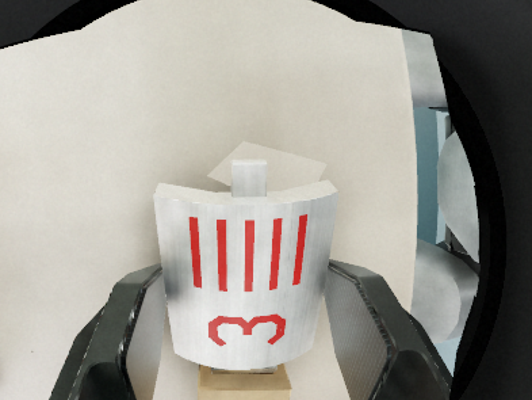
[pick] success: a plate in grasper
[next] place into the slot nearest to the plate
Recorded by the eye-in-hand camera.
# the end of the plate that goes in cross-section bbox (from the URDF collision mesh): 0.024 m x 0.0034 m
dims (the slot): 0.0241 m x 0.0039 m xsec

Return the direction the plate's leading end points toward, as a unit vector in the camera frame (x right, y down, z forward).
[0.03, 0.89, 0.46]
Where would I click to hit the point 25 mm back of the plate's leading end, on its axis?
[245, 322]
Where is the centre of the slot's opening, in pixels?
[243, 370]
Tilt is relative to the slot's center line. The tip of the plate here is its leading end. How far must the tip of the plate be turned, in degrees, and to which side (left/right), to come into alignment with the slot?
2.3 degrees, left
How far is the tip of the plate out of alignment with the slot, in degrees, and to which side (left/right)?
2.3 degrees, right
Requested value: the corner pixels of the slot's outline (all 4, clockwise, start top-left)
[211, 366], [274, 367], [275, 373], [211, 373]
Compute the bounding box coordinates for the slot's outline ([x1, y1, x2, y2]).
[211, 366, 275, 373]
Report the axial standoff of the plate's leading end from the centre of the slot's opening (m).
0.0016
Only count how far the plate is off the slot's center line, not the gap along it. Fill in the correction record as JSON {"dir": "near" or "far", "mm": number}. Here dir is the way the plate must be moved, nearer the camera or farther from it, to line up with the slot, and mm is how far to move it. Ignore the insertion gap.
{"dir": "far", "mm": 2.1}
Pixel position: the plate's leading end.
[243, 370]
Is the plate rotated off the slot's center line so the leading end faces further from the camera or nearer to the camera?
further
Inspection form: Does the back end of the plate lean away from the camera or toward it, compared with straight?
The back end leans 13.4° toward the camera.
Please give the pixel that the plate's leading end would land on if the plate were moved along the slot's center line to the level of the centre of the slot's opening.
[243, 373]
